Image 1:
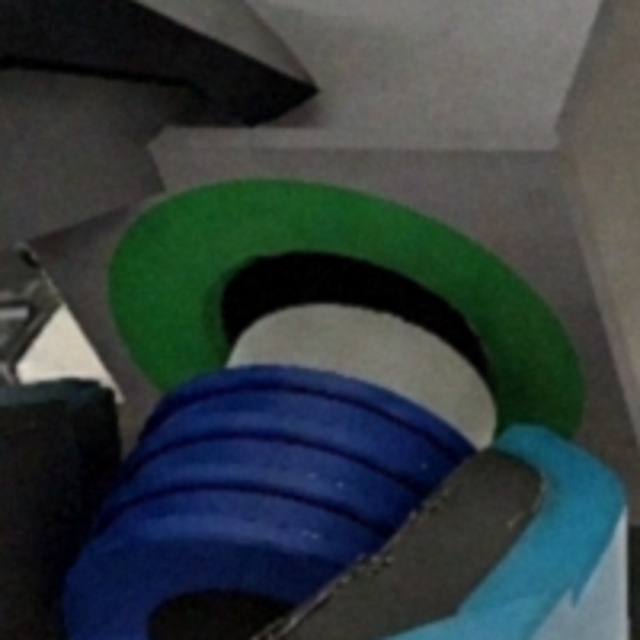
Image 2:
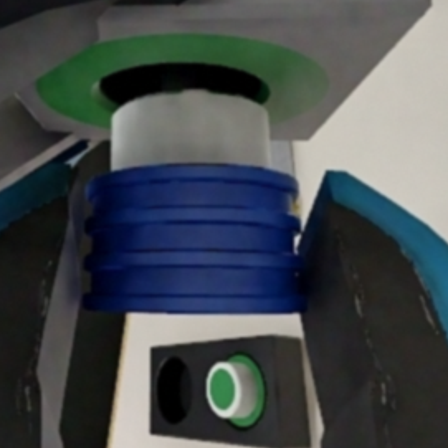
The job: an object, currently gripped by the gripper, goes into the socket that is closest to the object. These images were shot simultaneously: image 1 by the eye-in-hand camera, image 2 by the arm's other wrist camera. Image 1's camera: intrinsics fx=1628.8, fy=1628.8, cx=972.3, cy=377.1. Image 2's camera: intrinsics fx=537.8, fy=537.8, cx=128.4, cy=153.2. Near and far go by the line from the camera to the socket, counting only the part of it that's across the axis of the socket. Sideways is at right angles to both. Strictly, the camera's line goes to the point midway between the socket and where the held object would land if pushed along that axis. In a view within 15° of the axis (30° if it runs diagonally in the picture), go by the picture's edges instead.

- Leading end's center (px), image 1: [367, 391]
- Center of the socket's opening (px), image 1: [350, 355]
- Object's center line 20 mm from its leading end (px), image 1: [317, 516]
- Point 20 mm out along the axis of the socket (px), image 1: [297, 479]
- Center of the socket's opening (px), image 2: [178, 96]
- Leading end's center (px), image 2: [188, 115]
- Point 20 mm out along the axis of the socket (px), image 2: [178, 193]
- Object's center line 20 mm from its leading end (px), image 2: [190, 211]
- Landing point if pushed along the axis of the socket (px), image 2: [188, 101]
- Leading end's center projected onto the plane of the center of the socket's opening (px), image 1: [375, 372]
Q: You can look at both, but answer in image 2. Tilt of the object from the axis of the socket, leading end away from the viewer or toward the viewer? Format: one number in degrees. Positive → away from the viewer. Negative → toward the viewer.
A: 1
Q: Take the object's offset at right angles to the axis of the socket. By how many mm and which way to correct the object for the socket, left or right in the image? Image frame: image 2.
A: 2.2 mm left
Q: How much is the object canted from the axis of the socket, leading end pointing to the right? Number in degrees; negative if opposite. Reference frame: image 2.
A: -1
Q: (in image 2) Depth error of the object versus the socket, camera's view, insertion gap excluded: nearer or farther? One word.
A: farther
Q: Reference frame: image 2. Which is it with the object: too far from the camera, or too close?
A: Too far from the camera, 3.2 mm.
